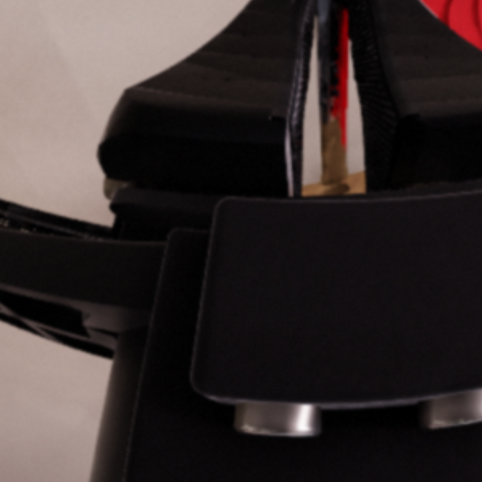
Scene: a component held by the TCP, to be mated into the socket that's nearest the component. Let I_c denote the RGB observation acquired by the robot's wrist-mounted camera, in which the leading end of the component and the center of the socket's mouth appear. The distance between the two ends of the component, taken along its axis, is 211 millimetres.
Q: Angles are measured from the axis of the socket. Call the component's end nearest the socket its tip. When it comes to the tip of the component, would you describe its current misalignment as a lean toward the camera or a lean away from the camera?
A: Away

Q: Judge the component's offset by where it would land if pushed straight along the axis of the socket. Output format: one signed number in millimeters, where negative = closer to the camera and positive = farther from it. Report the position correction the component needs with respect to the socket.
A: -1.6

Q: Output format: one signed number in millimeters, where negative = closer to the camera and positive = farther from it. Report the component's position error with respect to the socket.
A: 1.6
